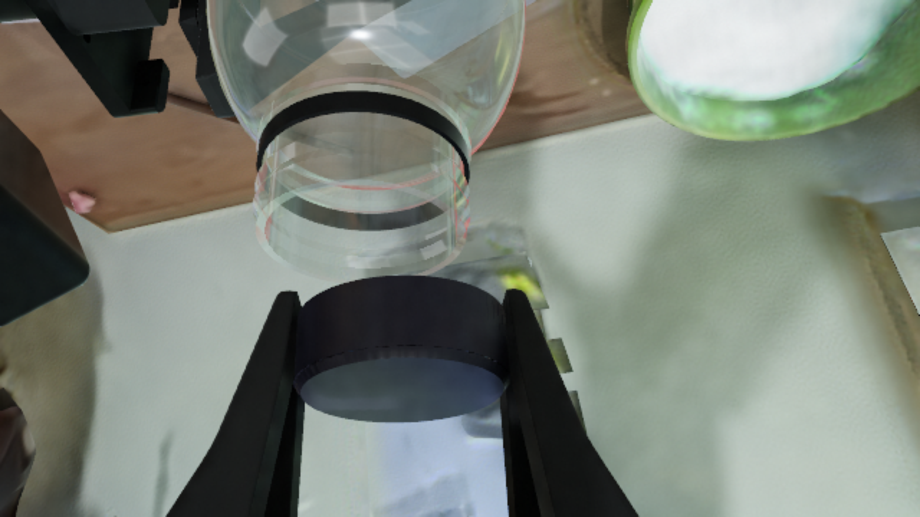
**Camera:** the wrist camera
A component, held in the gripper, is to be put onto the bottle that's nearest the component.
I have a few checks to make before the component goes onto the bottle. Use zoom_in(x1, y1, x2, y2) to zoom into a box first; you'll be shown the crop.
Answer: zoom_in(190, 0, 670, 480)
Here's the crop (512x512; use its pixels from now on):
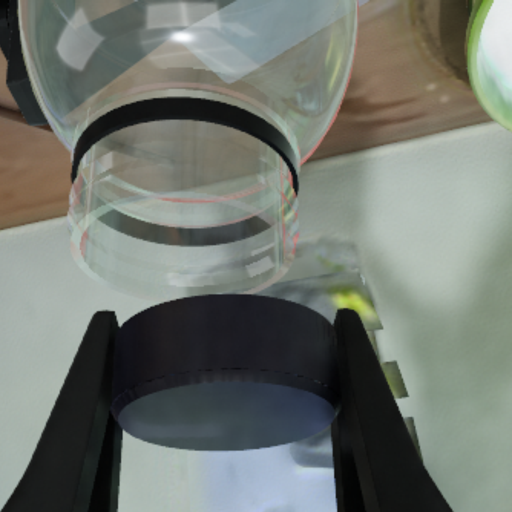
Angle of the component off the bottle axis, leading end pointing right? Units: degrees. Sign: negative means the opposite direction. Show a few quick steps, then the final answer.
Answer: Leading end at (227, 344)
10 mm back along its center line: (227, 398)
If it were straight, that would be at (226, 398)
The difference has a component of 1.2 px right
At about 5.9 px/mm, that's 1.2 / 5.9 = 0.2 mm
Its rear end leans asin(0.2 / 10) = 1° that way, so its leading end points left
=> -1
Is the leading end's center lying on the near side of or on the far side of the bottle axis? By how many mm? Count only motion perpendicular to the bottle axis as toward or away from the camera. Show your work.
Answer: Leading end at (227, 344), bottle at (184, 255)
Gap along the axis ≈ 9.6 mm
Pushed straight on, it lands at (227, 295)
Its miss has a component of 39.2 px to the far side
Scale that way ≈ 2.74 px/mm
Offset = 39.2 / 2.74 = 14.3 mm
=> 14.3 mm to the far side
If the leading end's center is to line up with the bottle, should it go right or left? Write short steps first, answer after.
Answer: Leading end at (227, 344), bottle at (184, 255)
Gap along the axis ≈ 9.6 mm
Pushed straight on, it lands at (227, 295)
Its miss has a component of 44.3 px right
Scale that way ≈ 5.8 px/mm
Offset = 44.3 / 5.8 = 7.6 mm
=> Left
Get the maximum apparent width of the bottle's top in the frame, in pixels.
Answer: 226
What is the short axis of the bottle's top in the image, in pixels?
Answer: 112
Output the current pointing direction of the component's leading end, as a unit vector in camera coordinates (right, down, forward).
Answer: [-0.05, -0.88, 0.48]
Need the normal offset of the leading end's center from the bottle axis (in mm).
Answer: 16.2
